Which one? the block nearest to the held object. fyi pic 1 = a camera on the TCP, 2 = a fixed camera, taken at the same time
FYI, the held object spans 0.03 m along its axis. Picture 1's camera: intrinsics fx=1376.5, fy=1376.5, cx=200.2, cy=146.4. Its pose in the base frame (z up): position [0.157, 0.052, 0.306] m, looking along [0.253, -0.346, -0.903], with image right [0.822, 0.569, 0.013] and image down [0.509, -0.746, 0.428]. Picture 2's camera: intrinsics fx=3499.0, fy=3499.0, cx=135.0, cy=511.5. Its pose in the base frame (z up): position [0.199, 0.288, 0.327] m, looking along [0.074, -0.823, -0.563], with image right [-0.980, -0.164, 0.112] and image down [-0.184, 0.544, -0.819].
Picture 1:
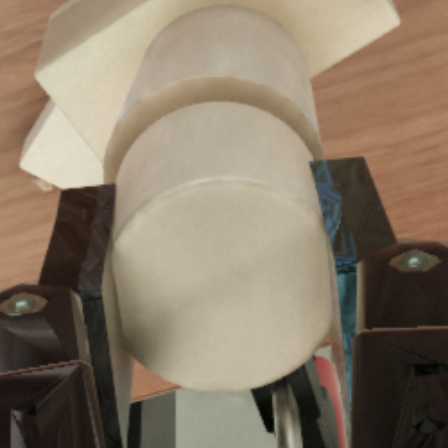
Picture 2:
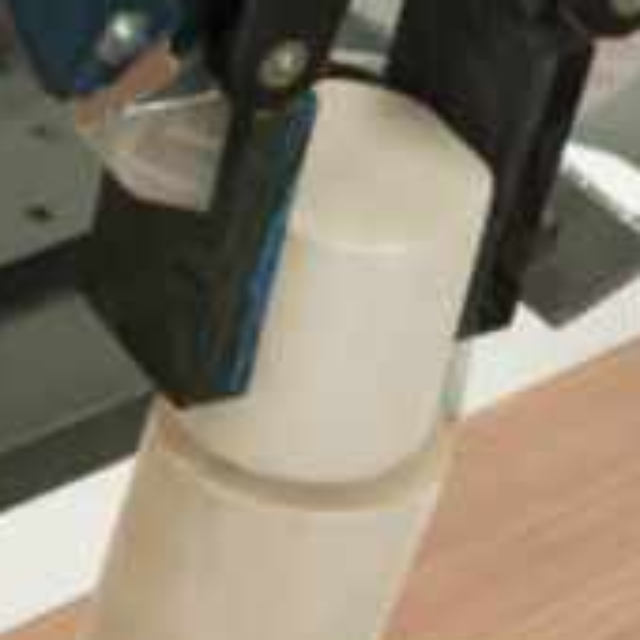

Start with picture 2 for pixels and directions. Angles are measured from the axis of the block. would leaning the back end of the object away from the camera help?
yes
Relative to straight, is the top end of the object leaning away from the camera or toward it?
It leans 5 degrees toward the camera.
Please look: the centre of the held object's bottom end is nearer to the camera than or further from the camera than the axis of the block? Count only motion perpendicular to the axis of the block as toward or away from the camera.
Further
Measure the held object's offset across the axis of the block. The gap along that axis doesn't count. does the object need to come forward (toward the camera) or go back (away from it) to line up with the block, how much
forward, 1.2 mm
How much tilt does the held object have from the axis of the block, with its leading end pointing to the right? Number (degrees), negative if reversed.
-3
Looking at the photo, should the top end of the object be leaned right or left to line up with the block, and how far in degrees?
Left, 3°
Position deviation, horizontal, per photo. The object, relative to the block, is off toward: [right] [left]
Left
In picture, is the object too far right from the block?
No
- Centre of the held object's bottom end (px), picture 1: x=217, y=197
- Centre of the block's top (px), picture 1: x=213, y=178
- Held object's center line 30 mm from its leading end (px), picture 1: x=224, y=290
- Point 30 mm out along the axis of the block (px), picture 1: x=219, y=289
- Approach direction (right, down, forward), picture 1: [-0.01, -0.43, 0.90]
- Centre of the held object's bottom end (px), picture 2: x=294, y=395
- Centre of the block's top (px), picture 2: x=302, y=425
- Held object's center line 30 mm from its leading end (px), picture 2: x=350, y=156
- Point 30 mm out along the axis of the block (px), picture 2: x=345, y=171
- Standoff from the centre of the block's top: 2.6 mm
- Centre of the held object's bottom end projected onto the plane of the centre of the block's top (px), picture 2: x=291, y=417
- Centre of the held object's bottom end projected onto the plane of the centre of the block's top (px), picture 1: x=216, y=189
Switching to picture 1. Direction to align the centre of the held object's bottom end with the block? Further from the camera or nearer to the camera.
Nearer
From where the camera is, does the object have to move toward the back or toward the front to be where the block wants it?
front
